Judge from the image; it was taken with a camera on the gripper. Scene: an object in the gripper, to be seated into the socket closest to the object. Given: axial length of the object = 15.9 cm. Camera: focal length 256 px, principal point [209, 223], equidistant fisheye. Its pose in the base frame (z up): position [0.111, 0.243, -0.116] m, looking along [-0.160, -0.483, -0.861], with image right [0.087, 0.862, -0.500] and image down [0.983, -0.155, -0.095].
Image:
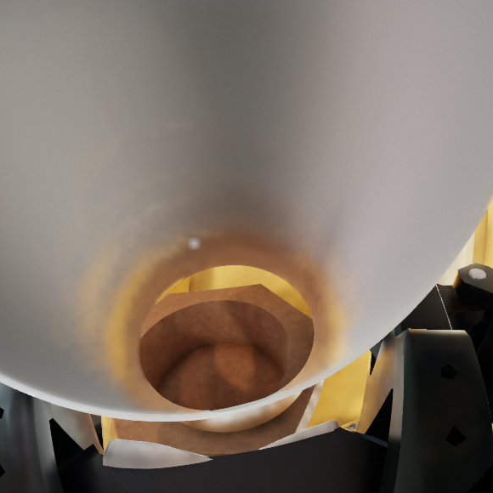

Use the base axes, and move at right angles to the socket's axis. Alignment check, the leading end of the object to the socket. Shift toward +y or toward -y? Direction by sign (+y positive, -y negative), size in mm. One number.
-13.1
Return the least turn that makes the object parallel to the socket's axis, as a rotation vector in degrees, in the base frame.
[2, -20, 10]
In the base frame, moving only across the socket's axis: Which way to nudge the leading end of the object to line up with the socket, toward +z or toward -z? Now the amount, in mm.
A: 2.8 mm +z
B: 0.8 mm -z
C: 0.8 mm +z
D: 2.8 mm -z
D
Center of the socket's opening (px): [207, 349]
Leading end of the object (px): [226, 339]
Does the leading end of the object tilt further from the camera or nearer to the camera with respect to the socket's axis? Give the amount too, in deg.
23° further
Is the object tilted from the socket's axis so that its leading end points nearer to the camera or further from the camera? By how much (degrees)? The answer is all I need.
23° further
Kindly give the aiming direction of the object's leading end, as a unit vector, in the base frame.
[0.62, -0.31, -0.72]
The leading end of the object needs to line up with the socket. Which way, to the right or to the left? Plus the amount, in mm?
8.9 mm left
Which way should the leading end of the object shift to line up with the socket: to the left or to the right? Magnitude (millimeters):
8.9 mm left
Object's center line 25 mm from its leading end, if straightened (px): [216, 291]
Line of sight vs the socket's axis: 43°
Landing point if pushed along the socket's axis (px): [230, 362]
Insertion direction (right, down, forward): [0.17, 0.93, 0.33]
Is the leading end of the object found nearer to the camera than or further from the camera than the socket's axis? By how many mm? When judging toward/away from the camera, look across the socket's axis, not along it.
10.7 mm nearer
